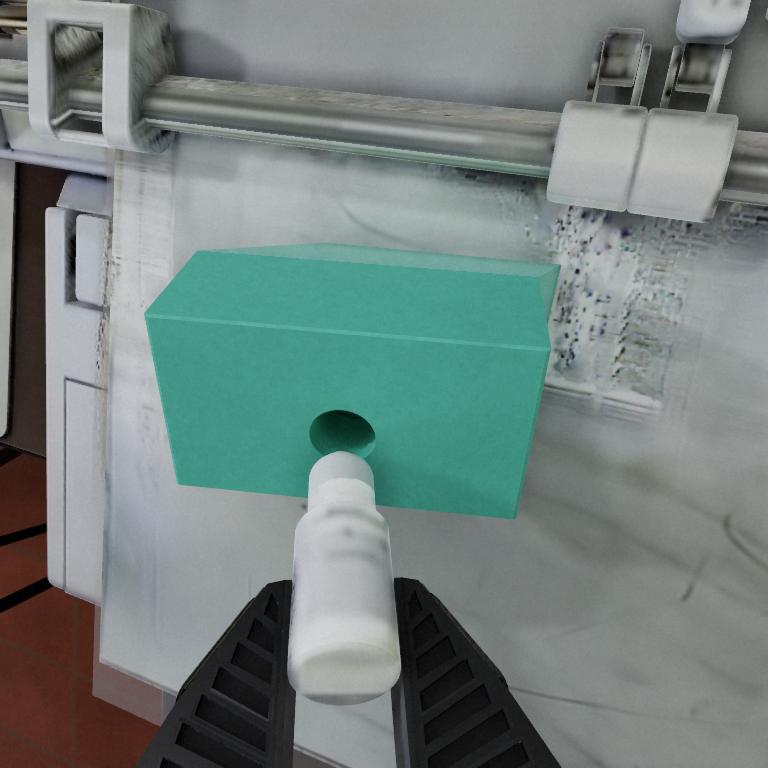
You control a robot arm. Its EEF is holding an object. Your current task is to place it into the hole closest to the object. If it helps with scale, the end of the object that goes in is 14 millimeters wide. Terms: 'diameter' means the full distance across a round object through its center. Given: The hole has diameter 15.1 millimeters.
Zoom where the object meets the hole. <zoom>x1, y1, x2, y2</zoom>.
<zoom>160, 390, 460, 690</zoom>
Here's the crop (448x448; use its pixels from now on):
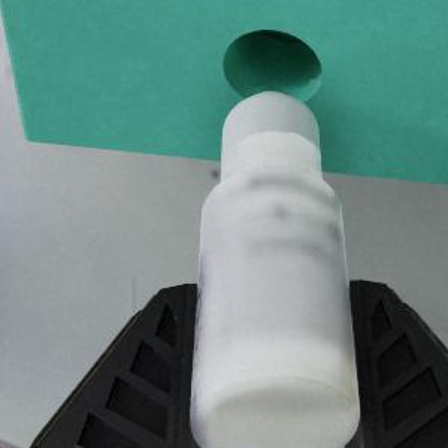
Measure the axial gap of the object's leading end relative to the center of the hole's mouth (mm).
3.0 mm
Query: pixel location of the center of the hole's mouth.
(272, 70)
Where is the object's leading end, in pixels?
(270, 105)
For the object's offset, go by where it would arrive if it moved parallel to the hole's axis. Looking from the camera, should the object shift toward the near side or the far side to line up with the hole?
Near side
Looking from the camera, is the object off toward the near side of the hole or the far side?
Far side
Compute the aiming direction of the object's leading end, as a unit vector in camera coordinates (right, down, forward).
[-0.06, -0.58, 0.81]
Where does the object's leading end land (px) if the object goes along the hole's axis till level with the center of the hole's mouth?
(273, 93)
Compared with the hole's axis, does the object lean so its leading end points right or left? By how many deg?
Left, 10.0 degrees
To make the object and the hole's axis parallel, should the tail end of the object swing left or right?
Left
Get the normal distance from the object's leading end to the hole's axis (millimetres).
4.5 mm
